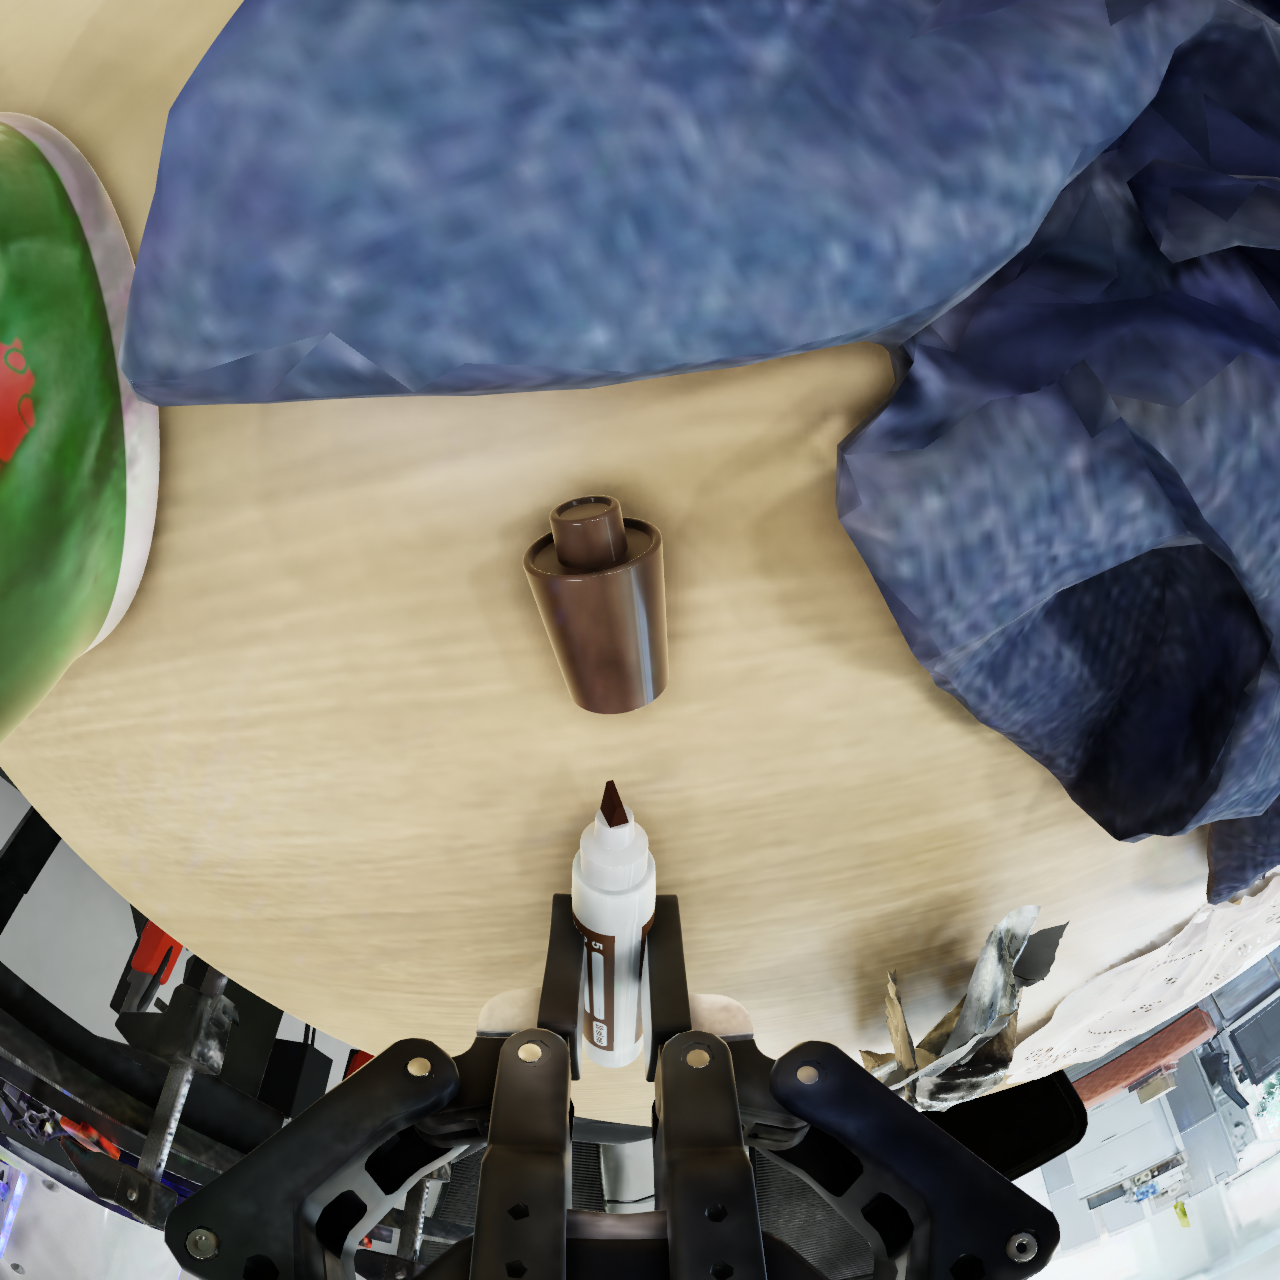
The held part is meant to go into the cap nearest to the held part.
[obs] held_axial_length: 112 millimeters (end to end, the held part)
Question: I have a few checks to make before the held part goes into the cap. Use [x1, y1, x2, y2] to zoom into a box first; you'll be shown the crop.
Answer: [460, 610, 790, 940]
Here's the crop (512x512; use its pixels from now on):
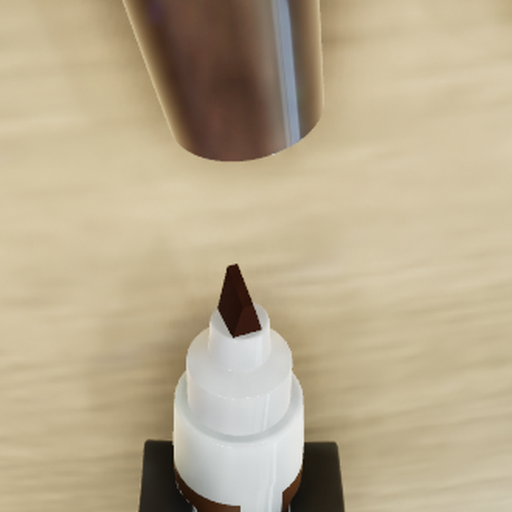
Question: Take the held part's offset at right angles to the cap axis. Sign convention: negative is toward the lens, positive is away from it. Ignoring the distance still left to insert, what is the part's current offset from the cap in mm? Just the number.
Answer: -2.5
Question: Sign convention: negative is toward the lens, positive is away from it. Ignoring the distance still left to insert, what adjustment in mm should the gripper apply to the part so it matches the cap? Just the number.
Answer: 2.5
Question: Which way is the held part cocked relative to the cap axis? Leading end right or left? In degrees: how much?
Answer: right, 10 degrees
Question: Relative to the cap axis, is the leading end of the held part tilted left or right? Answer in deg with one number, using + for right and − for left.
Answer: 10
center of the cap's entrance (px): (246, 112)
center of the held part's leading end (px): (238, 276)
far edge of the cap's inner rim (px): (236, 73)
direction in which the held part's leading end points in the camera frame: [0.04, -0.85, -0.53]
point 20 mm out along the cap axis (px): (276, 254)
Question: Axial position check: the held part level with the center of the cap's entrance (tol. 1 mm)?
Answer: no
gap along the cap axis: 19.5 mm
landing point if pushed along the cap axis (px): (204, 137)
